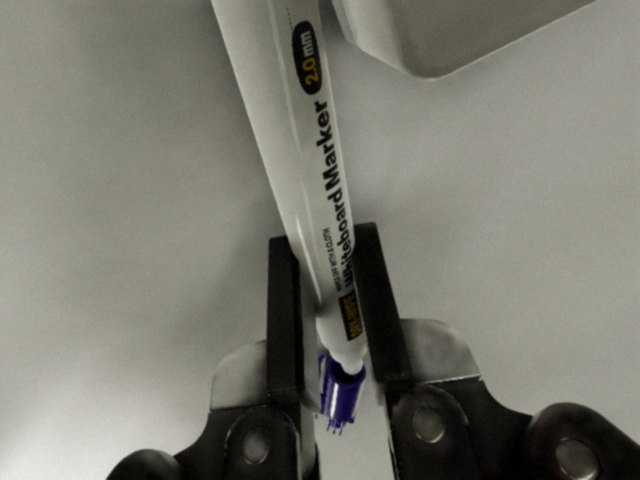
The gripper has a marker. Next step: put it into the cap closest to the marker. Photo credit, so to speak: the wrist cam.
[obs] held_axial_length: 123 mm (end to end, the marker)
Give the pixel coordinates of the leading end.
(354, 374)
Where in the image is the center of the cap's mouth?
(347, 369)
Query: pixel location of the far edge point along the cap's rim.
(350, 355)
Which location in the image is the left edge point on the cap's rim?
(330, 364)
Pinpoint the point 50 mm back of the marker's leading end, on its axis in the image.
(333, 286)
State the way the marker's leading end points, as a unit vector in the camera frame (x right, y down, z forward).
[0.18, 0.73, 0.65]
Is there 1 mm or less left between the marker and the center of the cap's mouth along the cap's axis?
no
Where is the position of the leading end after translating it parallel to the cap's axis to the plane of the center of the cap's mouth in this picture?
(351, 387)
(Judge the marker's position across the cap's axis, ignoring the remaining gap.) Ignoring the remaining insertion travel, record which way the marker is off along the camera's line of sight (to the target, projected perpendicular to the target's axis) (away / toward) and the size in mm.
Toward, 7.3 mm
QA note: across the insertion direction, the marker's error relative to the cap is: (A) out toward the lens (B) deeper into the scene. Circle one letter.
A
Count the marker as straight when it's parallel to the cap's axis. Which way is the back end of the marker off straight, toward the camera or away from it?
Toward the camera, by 11°.
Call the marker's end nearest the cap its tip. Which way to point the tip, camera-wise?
Toward the camera.
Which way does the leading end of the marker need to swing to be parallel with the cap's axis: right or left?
left
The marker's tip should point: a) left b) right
a
